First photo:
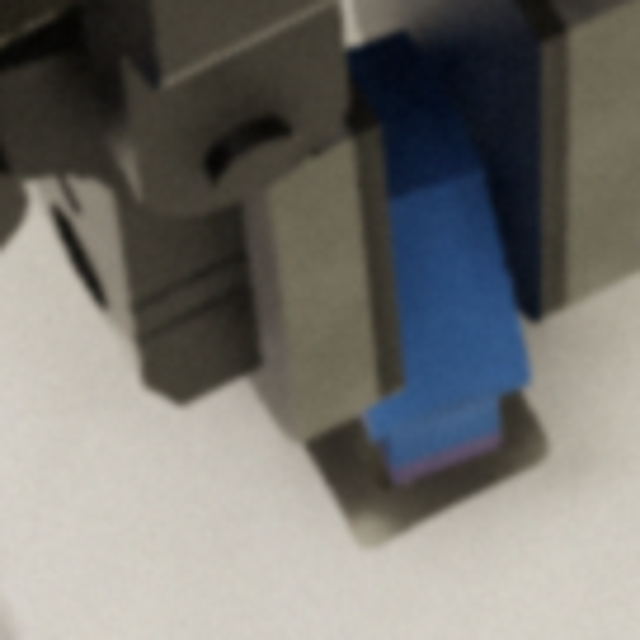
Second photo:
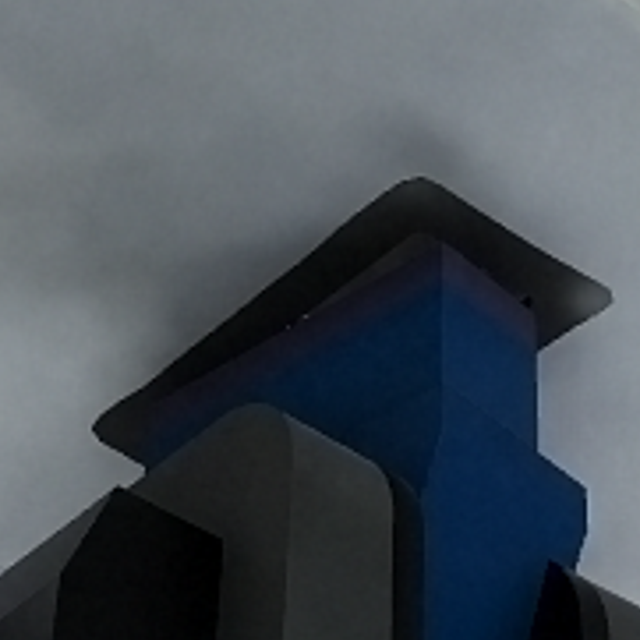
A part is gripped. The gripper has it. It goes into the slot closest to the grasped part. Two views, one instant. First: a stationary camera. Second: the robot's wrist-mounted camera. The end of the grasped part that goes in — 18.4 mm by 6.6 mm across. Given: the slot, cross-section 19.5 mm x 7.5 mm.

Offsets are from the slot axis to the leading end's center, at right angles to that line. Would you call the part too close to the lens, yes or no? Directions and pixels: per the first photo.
Yes

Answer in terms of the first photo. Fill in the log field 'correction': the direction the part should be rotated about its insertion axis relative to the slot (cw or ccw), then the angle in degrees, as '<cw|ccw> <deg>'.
ccw 7

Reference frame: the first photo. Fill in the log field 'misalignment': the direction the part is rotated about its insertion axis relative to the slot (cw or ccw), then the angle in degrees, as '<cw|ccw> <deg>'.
cw 7

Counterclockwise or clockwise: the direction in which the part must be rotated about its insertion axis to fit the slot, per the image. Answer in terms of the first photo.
counterclockwise

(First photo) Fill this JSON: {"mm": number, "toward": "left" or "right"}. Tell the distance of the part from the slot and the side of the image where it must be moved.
{"mm": 2, "toward": "left"}

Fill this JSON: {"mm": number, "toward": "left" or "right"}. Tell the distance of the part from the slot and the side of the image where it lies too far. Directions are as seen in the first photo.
{"mm": 2, "toward": "right"}

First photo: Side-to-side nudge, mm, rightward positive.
-2 mm
